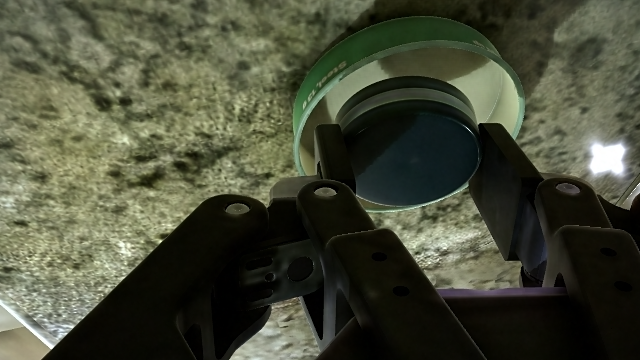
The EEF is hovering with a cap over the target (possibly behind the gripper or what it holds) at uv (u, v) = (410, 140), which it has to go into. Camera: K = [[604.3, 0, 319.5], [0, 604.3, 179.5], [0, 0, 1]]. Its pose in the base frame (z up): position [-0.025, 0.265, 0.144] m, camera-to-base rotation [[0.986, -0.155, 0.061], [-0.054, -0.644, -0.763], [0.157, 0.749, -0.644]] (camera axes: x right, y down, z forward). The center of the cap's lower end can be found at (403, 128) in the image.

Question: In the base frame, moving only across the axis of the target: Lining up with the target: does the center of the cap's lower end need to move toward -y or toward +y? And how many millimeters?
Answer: -y, 14.4 mm

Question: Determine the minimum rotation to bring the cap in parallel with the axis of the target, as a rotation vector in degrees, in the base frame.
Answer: [-1, 8, 0]

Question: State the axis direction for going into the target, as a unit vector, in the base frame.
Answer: [0.00, 0.00, -1.00]

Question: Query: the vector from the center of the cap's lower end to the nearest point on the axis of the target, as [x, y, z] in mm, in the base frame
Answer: [5.1, -14.4, 0.0]

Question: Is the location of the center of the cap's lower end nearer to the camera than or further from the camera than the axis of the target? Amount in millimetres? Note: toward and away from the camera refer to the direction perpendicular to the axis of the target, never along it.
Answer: nearer, 15.3 mm

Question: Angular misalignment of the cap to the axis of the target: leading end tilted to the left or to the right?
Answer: right

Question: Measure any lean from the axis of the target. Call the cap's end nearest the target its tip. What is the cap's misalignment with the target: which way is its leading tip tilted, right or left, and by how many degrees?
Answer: Right, 8 degrees
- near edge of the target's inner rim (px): (381, 58)
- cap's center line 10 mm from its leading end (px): (406, 155)
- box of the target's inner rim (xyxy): [300, 48, 520, 209]
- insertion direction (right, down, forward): [-0.16, -0.75, 0.64]
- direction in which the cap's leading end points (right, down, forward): [-0.01, -0.77, 0.64]
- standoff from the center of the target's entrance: 8.6 mm
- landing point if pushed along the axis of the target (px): (396, 108)
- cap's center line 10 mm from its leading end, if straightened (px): (412, 154)
